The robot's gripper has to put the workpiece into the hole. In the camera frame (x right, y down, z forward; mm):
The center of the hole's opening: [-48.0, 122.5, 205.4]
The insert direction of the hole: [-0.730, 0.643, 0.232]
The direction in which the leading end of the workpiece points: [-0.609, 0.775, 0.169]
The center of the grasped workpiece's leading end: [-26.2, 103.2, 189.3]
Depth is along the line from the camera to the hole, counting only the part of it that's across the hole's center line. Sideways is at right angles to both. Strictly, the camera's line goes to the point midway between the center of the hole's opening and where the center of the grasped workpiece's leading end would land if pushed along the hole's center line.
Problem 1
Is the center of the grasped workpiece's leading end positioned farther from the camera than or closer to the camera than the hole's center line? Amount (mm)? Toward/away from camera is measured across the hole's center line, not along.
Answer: closer, 8.4 mm
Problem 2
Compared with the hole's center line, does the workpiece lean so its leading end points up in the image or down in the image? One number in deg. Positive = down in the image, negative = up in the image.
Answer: 11
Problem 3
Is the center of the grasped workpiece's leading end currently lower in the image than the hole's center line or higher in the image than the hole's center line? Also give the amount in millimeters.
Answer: lower, 3.0 mm
